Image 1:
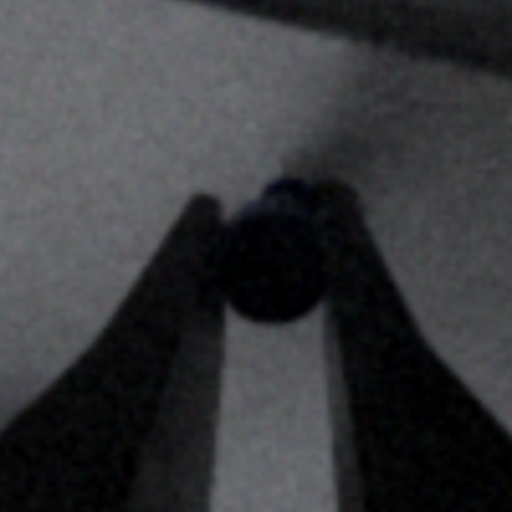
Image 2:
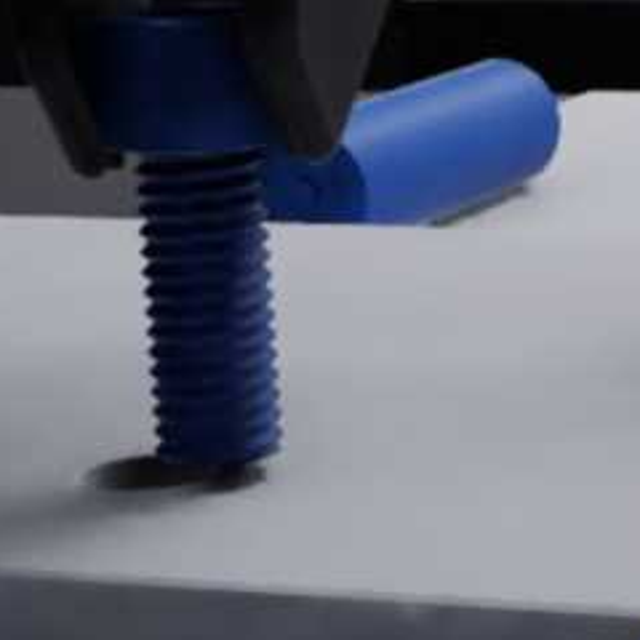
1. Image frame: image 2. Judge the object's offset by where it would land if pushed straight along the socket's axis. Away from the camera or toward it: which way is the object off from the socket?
toward
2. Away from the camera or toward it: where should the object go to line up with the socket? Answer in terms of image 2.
Away from it
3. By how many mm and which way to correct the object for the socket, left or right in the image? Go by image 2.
4.5 mm left
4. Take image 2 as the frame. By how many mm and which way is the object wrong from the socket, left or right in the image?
4.5 mm right
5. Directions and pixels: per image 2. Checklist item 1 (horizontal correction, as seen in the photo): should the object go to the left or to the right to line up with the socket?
Left
